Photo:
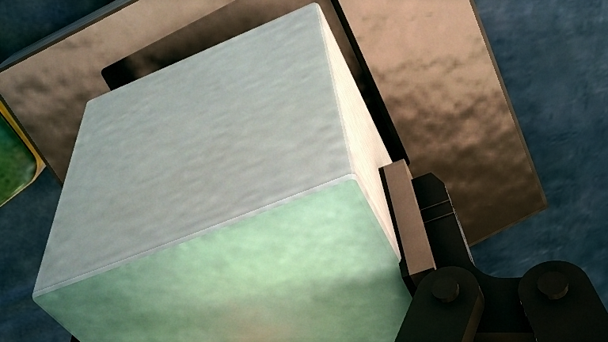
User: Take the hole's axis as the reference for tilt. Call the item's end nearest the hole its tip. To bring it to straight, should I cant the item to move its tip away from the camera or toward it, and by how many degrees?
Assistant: Tip away from the camera, 17°

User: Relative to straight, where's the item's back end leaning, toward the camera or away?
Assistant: It's leaning away from the camera.

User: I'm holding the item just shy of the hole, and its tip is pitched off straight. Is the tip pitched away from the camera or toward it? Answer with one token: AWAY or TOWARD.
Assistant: TOWARD

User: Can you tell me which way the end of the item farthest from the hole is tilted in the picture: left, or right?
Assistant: Left

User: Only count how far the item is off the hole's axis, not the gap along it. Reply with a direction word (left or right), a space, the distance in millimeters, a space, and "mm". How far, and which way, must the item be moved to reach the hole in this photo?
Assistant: right 4.8 mm

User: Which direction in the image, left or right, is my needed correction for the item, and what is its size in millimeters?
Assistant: Right, 4.8 mm
